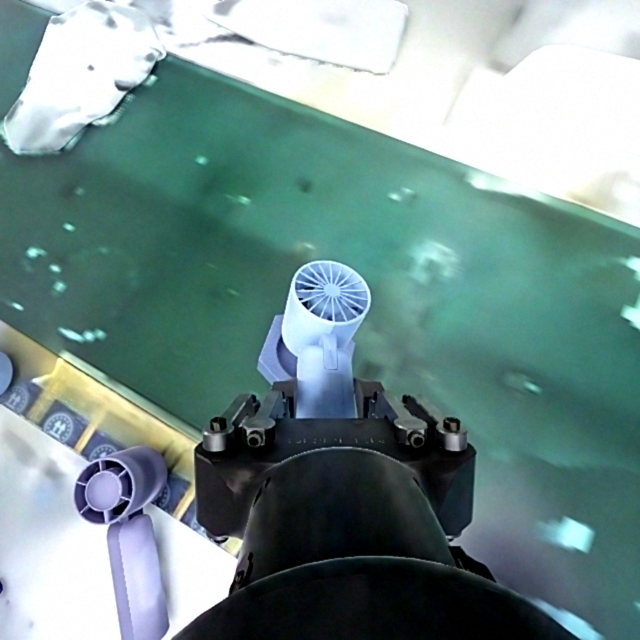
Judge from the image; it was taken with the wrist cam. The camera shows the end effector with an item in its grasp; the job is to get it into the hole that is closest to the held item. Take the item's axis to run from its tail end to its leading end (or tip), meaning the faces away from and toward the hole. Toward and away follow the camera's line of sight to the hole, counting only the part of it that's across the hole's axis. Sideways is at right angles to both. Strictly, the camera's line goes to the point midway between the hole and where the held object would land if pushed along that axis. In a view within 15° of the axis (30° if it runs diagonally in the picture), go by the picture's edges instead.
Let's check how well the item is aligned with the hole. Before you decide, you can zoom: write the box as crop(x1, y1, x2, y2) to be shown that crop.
crop(220, 250, 380, 410)
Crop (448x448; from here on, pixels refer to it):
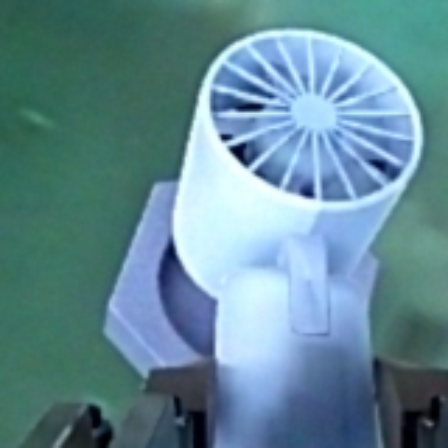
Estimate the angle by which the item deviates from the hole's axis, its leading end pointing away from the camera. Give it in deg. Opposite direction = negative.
-8.1
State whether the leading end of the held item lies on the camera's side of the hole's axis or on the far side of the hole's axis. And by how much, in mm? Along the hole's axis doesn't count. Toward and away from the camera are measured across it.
Far side, 0.5 mm
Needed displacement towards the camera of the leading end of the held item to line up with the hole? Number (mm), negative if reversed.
0.5
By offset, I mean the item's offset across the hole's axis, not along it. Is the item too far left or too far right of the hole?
left
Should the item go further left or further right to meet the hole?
right
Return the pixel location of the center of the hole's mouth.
(250, 281)
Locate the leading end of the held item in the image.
(264, 236)
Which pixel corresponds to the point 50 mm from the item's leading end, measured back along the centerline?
(309, 126)
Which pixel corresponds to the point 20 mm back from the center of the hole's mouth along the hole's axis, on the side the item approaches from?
(262, 256)
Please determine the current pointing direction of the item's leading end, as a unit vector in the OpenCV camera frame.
[-0.23, 0.56, 0.80]
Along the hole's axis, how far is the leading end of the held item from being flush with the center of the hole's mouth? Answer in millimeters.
31.6 mm
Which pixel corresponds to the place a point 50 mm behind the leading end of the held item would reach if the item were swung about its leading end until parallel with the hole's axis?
(305, 150)
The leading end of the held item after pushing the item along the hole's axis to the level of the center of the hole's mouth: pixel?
(244, 277)
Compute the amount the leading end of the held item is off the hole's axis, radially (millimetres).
2.2 mm
